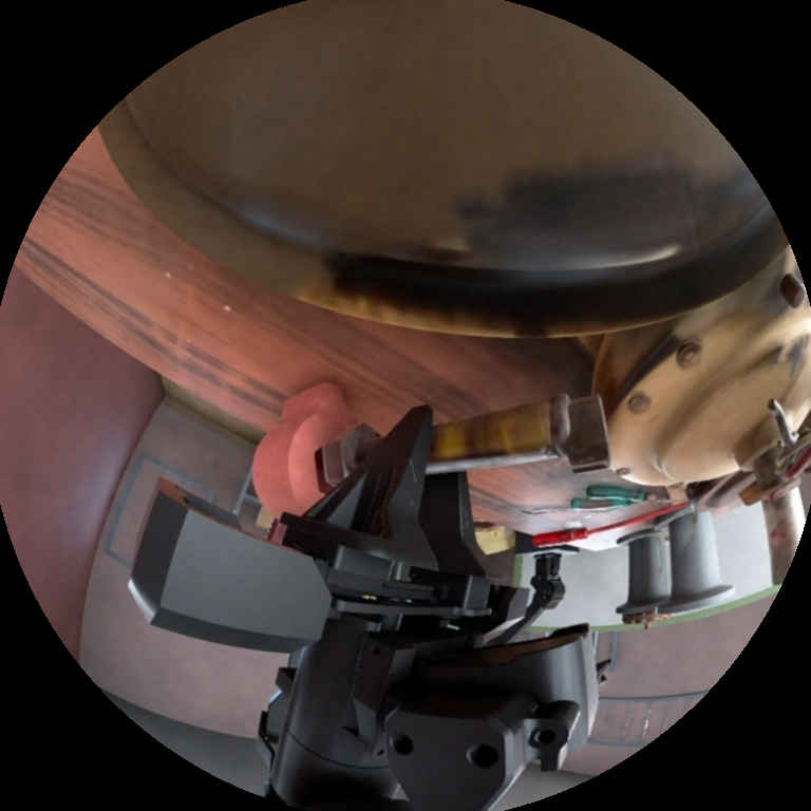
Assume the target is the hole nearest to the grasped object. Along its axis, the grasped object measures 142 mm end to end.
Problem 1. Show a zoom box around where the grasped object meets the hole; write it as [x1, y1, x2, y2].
[300, 280, 660, 640]
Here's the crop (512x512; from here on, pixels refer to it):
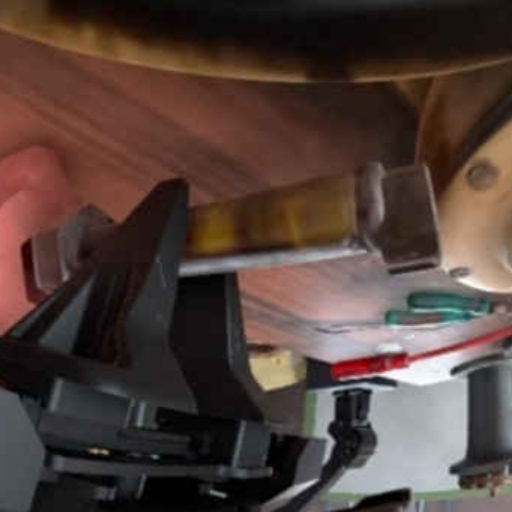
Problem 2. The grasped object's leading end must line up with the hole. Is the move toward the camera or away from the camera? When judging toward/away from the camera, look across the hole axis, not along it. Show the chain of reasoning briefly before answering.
Leading end at (67, 258), hole at (58, 269)
Gap along the axis ≈ 4.0 mm
Pushed straight in, it lands at (61, 259)
Its miss has a component of 4.6 px away from the camera
Scale that way ≈ 1.67 px/mm
Offset = 4.6 / 1.67 = 2.8 mm
So: toward
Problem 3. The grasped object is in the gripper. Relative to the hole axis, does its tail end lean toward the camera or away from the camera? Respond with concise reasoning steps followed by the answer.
Leading end at (67, 258)
50 mm back along its center line: (156, 246)
If it were straight, that would be at (162, 244)
The difference has a component of 6.1 px toward the camera
At about 1.56 px/mm, that's 6.1 / 1.56 = 3.9 mm
Its tail end leans asin(3.9 / 50) = 4° that way, so its leading end points away from the camera
So: toward
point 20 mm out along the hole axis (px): (91, 265)
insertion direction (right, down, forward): [-0.81, 0.23, 0.55]
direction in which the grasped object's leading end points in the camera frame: [-0.76, 0.22, 0.61]
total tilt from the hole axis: 5°
